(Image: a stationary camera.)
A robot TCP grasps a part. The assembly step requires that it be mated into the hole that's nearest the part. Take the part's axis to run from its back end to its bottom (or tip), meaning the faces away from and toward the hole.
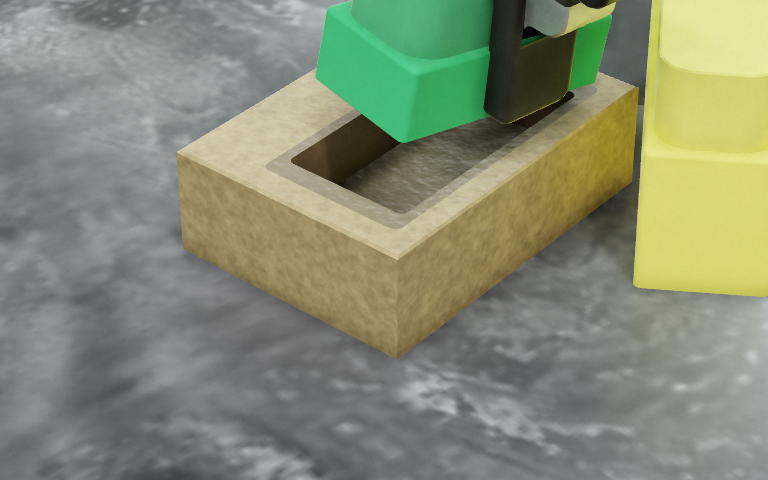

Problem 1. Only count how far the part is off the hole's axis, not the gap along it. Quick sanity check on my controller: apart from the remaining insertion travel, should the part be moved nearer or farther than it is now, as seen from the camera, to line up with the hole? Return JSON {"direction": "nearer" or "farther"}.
{"direction": "nearer"}
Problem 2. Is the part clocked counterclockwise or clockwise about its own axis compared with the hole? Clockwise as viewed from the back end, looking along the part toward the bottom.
clockwise
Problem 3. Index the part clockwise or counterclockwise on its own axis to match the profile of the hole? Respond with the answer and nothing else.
counterclockwise
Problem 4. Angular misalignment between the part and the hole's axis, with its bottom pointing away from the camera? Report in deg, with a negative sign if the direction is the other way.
-1.5
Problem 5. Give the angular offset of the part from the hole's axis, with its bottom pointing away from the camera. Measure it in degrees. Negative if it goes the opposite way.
-1.5
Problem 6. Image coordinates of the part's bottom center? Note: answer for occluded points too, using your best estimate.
(458, 79)
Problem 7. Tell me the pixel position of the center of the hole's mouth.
(435, 126)
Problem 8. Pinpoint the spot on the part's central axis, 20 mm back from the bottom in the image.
(474, 4)
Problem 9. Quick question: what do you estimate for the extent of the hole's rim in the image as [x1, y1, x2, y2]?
[287, 48, 577, 215]
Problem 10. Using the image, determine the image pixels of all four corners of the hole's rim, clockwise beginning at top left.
(287, 161), (465, 48), (577, 94), (402, 215)
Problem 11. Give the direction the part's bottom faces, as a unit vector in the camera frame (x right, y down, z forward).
[-0.17, 0.81, 0.56]
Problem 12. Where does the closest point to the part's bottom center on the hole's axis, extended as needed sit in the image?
(436, 88)
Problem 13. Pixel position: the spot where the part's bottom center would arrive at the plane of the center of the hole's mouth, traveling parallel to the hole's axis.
(457, 117)
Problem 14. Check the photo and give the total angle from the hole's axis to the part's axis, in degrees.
10.1 deg
